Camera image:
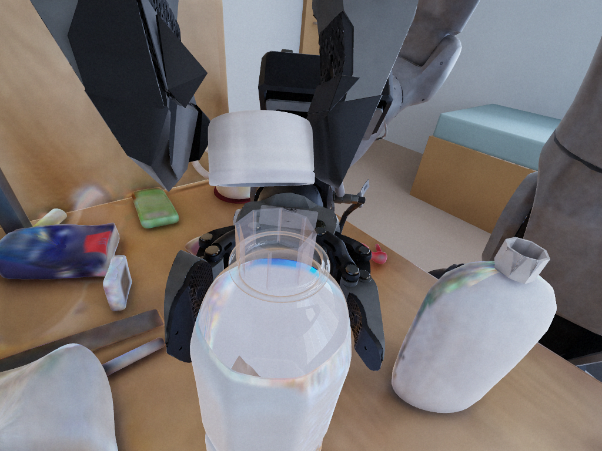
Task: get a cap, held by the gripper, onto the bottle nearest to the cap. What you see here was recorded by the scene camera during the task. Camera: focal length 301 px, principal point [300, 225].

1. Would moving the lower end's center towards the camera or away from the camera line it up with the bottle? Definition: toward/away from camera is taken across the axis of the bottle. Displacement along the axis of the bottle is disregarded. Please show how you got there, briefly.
Lower end at [263, 184], bottle at [275, 228]
Gap along the axis ≈ 11.6 mm
Pushed straight on, it lands at [261, 218]
Its miss has a component of 9.4 px away from the camera
Scale that way ≈ 1.84 px/mm
Offset = 9.4 / 1.84 = 5.1 mm
=> towards
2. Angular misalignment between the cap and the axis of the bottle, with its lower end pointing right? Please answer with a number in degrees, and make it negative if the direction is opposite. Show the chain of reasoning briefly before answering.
Lower end at [263, 184]
10 mm back along its center line: [261, 149]
If it were straight, that would be at [264, 151]
The difference has a component of 2.8 px left
At about 3.63 px/mm, that's 2.8 / 3.63 = 0.8 mm
Its top leans asin(0.8 / 10) = 5° that way, so its lower end points right
=> 5
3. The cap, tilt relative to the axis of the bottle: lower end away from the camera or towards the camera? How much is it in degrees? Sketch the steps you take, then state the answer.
If it were straight, the cap would be seen about 63° from end-on
It's seen about 92° from end-on
Its top leans 92 - 63 = 29° away from the camera, so its lower end points towards the camera
=> 29° towards
